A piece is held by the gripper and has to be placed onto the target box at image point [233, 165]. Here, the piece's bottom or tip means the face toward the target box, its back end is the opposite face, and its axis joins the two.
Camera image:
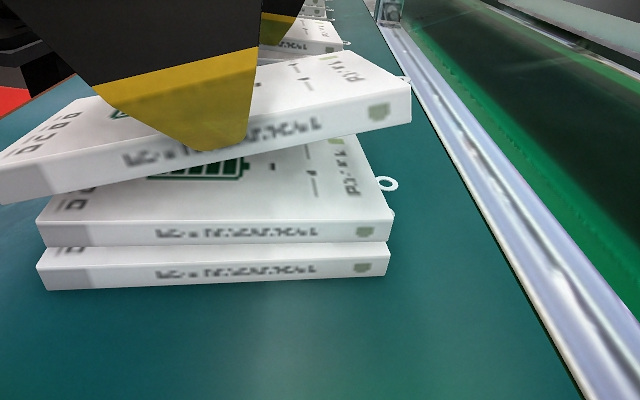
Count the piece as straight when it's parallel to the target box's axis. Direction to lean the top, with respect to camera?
Toward the camera.
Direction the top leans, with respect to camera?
Away from the camera.
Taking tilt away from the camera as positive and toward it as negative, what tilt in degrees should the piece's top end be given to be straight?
-8°
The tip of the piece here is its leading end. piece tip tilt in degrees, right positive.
12
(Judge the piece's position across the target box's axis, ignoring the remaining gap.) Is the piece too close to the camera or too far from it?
Too close
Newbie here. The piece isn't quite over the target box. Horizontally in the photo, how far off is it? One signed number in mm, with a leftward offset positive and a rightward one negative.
+4 mm
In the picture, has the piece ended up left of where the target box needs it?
Yes
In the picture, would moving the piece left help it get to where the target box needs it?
No
